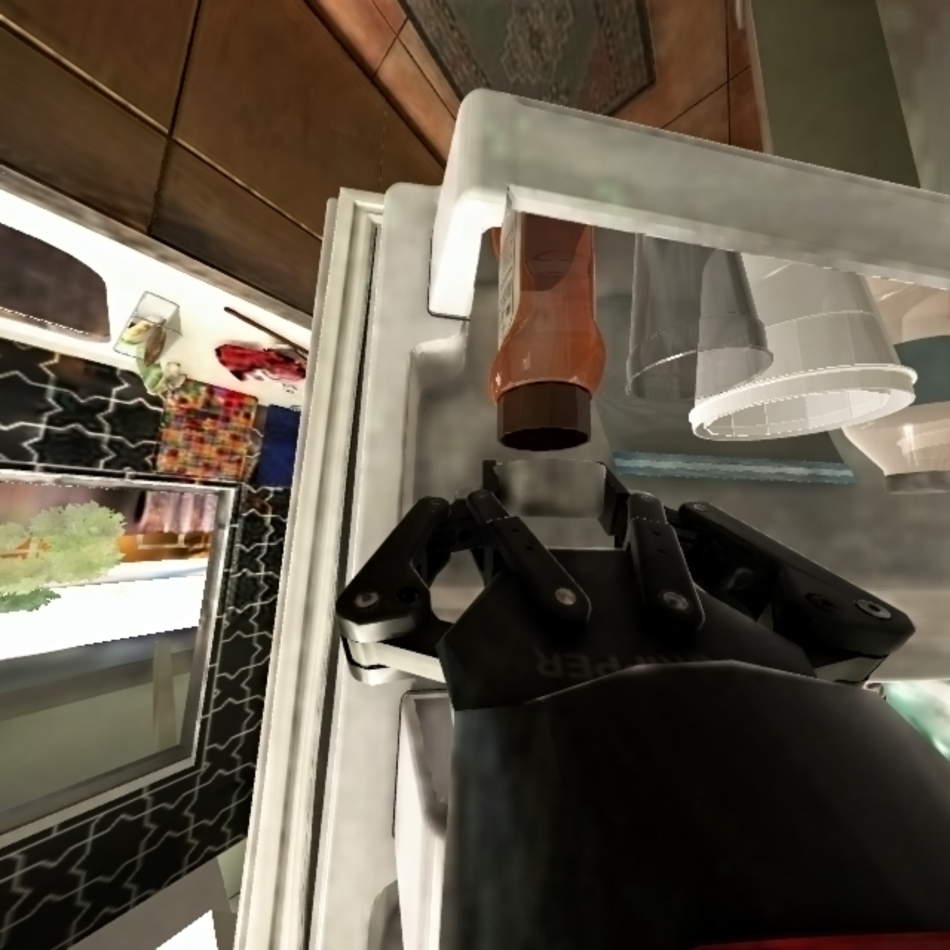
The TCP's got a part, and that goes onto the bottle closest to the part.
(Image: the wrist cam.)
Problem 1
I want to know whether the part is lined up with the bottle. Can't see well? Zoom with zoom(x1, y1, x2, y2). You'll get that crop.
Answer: zoom(470, 340, 690, 560)
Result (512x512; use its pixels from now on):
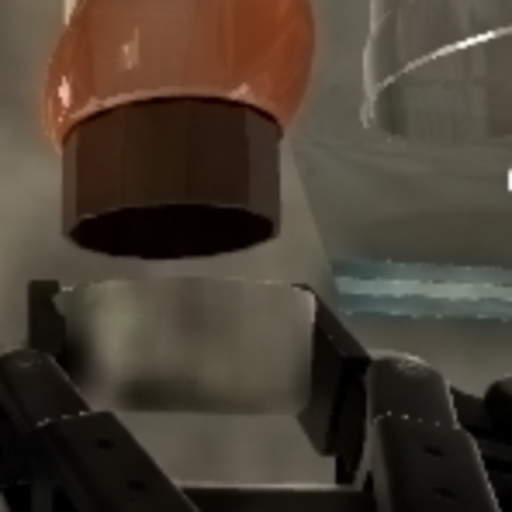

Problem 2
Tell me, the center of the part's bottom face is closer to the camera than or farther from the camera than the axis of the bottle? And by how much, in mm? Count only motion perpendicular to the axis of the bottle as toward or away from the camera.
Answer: Can't tell exactly from this view: somewhere between 12.0 mm closer and 1.0 mm farther. A closer look or another angle would help.

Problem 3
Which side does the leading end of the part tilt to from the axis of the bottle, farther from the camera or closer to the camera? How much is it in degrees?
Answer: 1° closer

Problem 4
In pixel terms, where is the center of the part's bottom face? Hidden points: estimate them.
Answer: [178, 300]

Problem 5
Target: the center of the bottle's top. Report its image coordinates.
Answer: [168, 235]

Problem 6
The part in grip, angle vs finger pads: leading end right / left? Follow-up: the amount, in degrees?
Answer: 1° right

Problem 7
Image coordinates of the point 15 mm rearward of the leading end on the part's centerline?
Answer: [178, 369]

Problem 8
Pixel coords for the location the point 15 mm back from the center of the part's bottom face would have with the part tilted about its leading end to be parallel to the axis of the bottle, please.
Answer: [179, 369]

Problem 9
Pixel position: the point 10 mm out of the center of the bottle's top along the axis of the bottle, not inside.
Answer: [168, 279]

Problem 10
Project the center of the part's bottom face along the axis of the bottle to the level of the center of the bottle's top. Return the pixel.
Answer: [177, 232]
